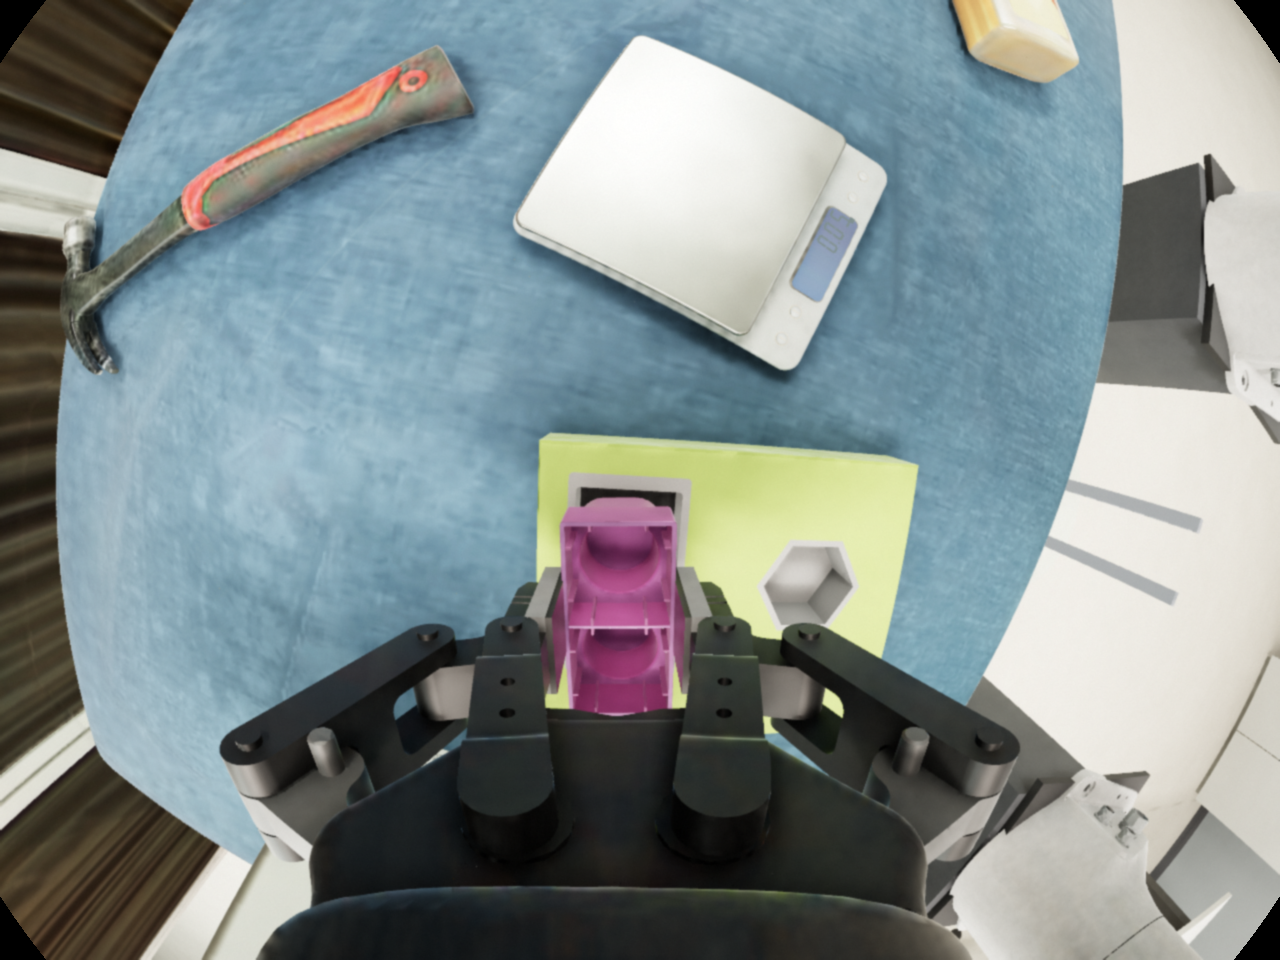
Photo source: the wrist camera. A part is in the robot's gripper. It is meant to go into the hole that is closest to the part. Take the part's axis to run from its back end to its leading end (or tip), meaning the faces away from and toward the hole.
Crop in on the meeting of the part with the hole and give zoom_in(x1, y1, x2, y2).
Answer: zoom_in(450, 360, 790, 700)
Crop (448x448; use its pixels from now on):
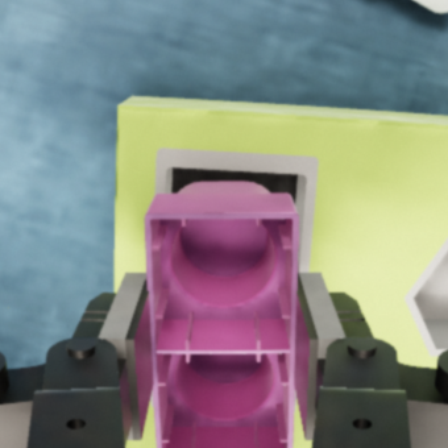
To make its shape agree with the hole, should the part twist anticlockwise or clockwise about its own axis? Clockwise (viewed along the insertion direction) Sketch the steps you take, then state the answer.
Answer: Across its leading end, its midline runs from (172, 290) to (277, 289)
Matched to the hole, that would run from (172, 287) to (277, 292)
So it's rolled about 4° anticlockwise
Answer: Clockwise
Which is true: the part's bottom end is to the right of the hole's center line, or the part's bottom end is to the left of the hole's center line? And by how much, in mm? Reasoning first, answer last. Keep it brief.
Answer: Leading end at (224, 290), hole at (229, 291)
Gap along the axis ≈ 7.0 mm
Pushed straight in, it lands at (224, 280)
Its miss has a component of 4.9 px to the left
Scale that way ≈ 3.63 px/mm
Offset = 4.9 / 3.63 = 1.3 mm
Answer: Left, 1.3 mm
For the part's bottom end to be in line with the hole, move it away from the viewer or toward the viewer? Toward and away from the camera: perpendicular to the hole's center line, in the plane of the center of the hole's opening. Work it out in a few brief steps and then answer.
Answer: Leading end at (224, 290), hole at (229, 291)
Gap along the axis ≈ 7.0 mm
Pushed straight in, it lands at (224, 280)
Its miss has a component of 10.7 px toward the viewer
Scale that way ≈ 3.37 px/mm
Offset = 10.7 / 3.37 = 3.2 mm
Answer: Away
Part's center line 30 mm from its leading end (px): (223, 337)
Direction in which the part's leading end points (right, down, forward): [-0.03, -0.17, 0.98]
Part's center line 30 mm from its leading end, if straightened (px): (223, 338)
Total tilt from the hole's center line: 0°
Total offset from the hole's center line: 3.4 mm
